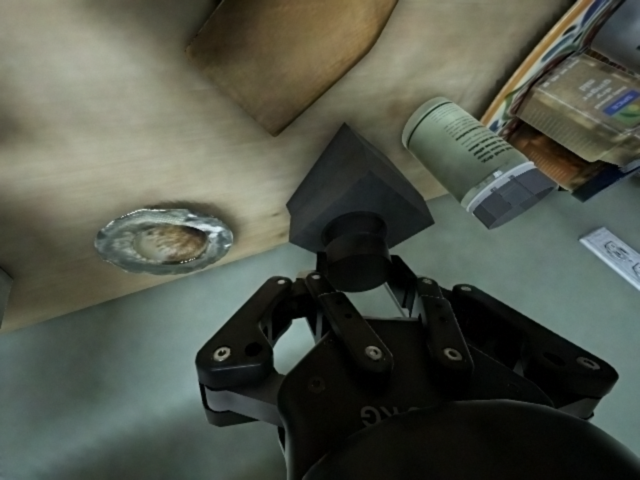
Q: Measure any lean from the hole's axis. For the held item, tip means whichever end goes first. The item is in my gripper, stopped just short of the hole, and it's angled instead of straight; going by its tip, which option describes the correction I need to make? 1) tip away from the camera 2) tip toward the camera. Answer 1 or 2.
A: 2
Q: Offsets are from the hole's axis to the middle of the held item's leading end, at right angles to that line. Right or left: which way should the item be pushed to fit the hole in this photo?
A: It should be pushed to the right.
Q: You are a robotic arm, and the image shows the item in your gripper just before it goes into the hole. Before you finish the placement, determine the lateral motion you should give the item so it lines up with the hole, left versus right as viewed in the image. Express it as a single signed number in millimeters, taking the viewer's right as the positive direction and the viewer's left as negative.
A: +2 mm
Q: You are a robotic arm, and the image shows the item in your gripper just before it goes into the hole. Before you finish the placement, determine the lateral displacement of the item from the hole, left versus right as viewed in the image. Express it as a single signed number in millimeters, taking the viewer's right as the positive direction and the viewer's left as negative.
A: -2 mm
